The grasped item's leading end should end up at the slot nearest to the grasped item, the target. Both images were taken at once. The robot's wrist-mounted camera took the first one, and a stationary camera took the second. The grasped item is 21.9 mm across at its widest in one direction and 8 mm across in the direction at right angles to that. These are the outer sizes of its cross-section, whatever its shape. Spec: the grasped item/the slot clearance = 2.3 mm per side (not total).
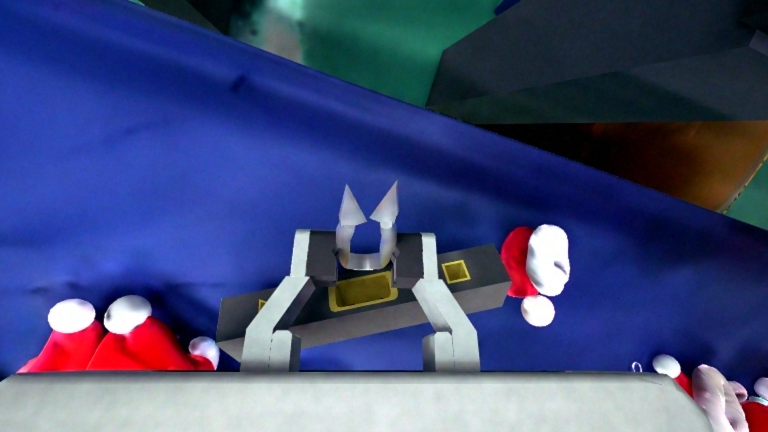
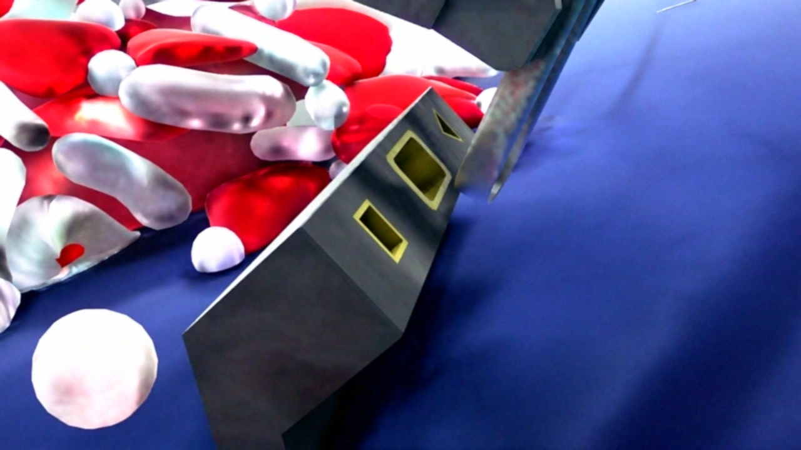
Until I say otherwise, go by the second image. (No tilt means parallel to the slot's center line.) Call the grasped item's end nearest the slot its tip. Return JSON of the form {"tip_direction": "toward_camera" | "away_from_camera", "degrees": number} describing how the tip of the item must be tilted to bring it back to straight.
{"tip_direction": "toward_camera", "degrees": 8}

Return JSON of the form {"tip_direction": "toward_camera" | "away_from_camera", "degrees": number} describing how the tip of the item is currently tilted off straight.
{"tip_direction": "away_from_camera", "degrees": 8}

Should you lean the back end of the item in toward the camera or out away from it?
away

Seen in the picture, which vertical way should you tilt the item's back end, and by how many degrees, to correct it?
Down, 22°

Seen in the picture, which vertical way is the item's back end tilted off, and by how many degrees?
Up, 22°

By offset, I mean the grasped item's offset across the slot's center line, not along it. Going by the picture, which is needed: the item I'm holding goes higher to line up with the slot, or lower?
higher

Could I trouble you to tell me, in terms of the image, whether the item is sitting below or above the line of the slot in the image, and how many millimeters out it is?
Below, 12.7 mm

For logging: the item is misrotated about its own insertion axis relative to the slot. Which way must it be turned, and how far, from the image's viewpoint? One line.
counterclockwise 9 degrees

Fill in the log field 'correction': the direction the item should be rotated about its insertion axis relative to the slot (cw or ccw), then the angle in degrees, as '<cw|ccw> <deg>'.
ccw 9
